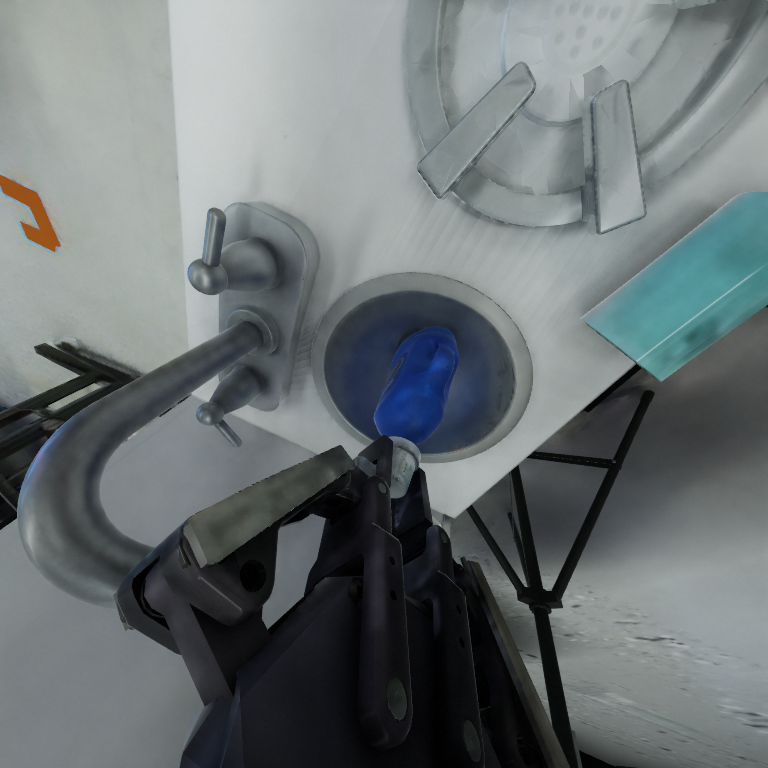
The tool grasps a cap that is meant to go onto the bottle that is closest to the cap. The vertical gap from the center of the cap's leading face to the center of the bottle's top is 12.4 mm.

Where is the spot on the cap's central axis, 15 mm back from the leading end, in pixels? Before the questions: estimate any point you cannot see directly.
[392, 472]
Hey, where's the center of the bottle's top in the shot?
[405, 434]
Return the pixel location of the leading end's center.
[399, 451]
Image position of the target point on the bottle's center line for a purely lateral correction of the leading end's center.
[401, 448]
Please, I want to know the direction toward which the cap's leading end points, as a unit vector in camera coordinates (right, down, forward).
[0.28, -0.55, 0.79]
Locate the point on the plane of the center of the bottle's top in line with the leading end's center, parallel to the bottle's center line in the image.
[403, 437]
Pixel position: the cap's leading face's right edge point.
[420, 458]
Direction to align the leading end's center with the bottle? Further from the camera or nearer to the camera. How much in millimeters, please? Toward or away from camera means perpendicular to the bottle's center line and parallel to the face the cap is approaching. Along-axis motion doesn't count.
nearer, 2.9 mm
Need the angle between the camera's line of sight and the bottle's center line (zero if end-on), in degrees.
44.1 degrees
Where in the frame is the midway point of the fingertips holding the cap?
[391, 462]
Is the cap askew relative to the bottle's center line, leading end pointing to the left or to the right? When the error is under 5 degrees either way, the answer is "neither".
neither
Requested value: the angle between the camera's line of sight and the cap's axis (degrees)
49.8 degrees
